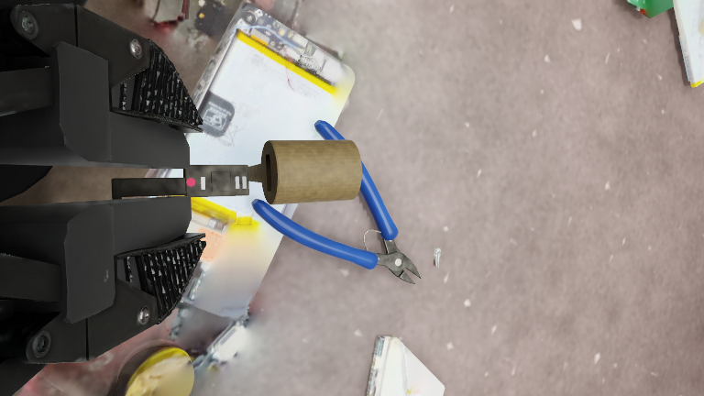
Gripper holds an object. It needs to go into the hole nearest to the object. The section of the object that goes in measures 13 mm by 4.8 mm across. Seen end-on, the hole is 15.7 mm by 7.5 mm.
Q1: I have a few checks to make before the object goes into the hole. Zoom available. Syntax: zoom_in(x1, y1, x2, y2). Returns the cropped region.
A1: zoom_in(140, 70, 310, 240)
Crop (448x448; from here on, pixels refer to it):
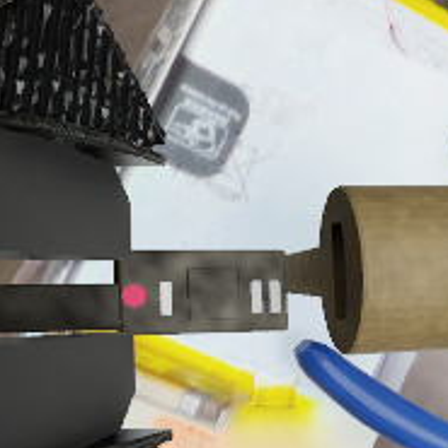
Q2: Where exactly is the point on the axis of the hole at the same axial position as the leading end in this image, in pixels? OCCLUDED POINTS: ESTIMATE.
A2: (285, 272)
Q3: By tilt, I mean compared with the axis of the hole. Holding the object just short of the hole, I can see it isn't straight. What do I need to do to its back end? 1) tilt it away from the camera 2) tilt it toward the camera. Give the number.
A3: 1
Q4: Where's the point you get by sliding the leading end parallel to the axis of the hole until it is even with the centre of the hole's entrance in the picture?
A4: (337, 288)
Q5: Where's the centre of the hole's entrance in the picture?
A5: (339, 271)
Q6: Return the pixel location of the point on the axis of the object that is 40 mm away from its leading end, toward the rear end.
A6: (16, 294)
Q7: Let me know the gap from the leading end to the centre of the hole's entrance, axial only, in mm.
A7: 8.7 mm
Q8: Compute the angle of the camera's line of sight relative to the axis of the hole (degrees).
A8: 75°
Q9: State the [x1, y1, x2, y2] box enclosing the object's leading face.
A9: [278, 249, 289, 331]
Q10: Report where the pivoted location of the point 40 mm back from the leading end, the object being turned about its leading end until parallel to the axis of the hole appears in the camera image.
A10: (13, 301)
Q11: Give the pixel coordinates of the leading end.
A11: (283, 290)
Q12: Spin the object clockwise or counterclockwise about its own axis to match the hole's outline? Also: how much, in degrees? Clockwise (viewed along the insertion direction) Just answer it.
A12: Clockwise, 2°
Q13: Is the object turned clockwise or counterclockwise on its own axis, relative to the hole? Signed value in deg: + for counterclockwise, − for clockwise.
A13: +2
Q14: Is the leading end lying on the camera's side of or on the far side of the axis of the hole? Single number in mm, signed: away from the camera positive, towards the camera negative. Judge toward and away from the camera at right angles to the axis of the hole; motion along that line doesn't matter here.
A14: +1.7
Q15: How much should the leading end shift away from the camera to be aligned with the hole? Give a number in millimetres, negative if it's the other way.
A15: -1.7
